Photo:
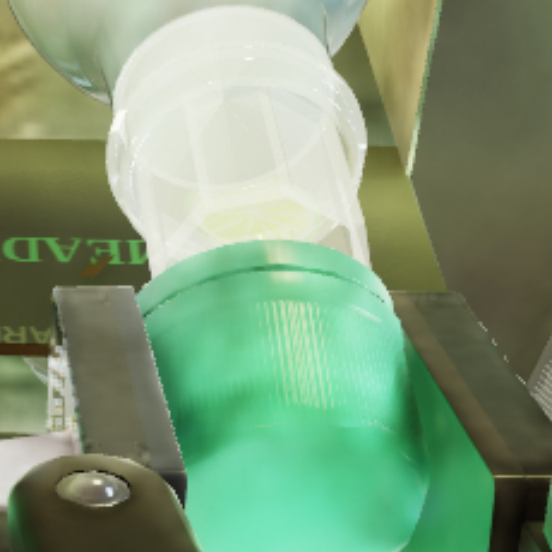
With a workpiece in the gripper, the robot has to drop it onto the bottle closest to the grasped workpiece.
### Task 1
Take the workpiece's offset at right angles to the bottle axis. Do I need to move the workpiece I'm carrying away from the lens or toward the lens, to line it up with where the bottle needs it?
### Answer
I need to move it toward the lens.
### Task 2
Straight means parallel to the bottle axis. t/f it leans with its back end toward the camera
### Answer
false
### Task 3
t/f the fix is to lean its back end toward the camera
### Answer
true
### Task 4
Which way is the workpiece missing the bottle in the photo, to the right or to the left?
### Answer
It's missing it to the left.
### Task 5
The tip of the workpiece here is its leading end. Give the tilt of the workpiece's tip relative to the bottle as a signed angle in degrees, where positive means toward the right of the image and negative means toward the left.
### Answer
+2°
